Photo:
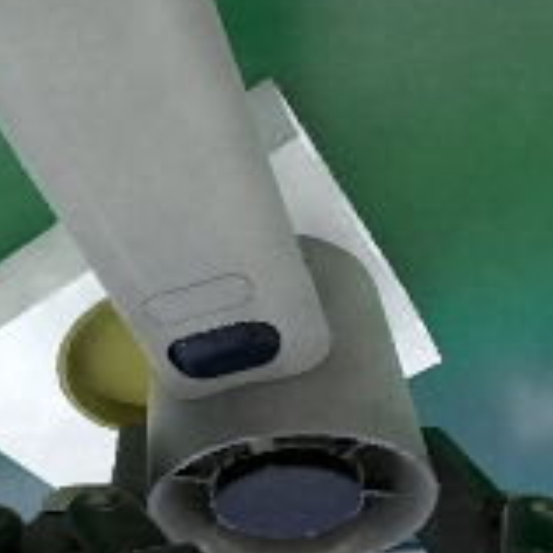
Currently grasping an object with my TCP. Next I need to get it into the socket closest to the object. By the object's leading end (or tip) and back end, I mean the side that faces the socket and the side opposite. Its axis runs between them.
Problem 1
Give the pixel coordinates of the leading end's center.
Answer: [263, 315]
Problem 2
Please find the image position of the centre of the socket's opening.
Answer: [168, 365]
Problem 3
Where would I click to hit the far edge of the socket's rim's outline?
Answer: [187, 428]
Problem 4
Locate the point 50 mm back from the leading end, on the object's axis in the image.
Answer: [286, 495]
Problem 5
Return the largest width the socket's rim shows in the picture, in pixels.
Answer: 208 px
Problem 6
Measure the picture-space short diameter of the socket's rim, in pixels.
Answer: 143 px
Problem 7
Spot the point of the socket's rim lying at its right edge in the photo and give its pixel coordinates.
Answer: [271, 342]
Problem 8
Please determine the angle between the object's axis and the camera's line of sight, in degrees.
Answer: 48°
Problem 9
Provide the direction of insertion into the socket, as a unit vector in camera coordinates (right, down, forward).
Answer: [-0.08, -0.69, 0.72]
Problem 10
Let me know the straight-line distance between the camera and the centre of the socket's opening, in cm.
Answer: 20.9 cm
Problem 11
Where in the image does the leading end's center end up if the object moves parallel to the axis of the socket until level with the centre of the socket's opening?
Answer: [255, 291]
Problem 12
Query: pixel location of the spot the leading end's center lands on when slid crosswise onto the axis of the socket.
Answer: [172, 389]
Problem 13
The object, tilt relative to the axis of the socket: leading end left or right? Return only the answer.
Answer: right
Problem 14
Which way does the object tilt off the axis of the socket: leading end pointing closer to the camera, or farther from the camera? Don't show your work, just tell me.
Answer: closer
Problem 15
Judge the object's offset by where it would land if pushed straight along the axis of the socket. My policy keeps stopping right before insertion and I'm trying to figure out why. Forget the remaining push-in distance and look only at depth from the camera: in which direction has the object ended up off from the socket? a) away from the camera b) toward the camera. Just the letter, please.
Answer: b
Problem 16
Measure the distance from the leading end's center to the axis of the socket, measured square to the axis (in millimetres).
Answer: 33.2 mm
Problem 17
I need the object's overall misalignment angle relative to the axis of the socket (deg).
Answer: 8°
